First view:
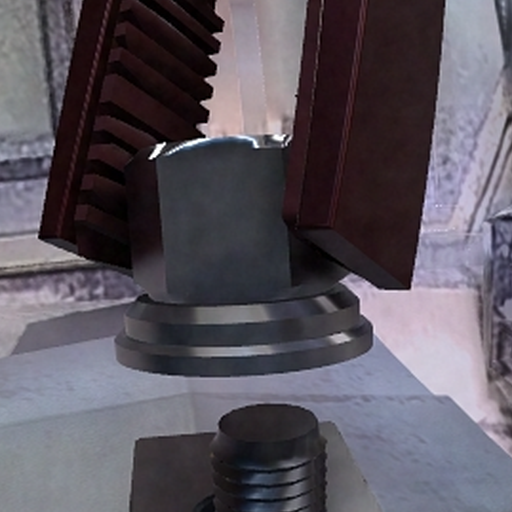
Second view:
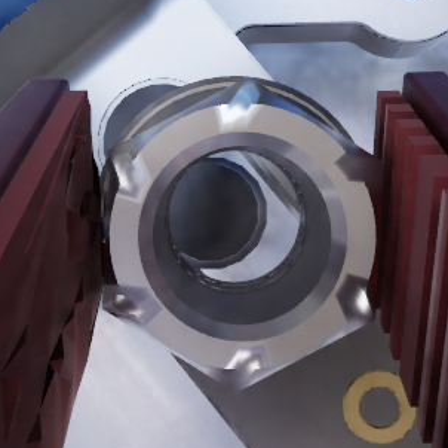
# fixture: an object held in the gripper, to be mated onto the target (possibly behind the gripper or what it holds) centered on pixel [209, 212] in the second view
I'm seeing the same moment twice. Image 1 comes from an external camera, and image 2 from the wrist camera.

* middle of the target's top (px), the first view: (267, 421)
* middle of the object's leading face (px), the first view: (244, 346)
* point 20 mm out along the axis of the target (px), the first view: (259, 263)
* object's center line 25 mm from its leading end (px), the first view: (230, 144)
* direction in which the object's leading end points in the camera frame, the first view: [0.09, 0.98, 0.17]
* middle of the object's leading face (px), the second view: (234, 216)
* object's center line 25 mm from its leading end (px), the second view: (242, 236)
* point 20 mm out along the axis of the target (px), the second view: (197, 206)
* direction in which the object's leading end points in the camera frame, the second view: [0.00, -0.02, 1.00]
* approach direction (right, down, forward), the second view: [0.06, 0.07, 1.00]
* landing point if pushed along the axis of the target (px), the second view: (236, 218)
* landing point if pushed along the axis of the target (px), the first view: (248, 414)
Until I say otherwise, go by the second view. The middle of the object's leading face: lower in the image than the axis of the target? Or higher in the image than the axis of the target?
lower
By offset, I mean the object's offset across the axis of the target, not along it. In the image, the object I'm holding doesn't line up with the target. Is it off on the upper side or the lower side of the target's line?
lower
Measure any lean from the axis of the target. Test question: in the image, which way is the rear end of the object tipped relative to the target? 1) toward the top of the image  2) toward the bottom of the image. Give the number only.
2
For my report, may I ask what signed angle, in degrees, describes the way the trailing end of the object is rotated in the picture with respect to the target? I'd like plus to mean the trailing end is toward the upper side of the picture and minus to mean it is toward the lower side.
-5°
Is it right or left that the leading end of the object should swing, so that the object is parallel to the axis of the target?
right
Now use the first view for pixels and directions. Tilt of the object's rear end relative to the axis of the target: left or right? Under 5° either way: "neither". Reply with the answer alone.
neither
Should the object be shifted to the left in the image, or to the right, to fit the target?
It should be shifted to the right.
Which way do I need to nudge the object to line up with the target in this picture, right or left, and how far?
Right, 2.5 mm
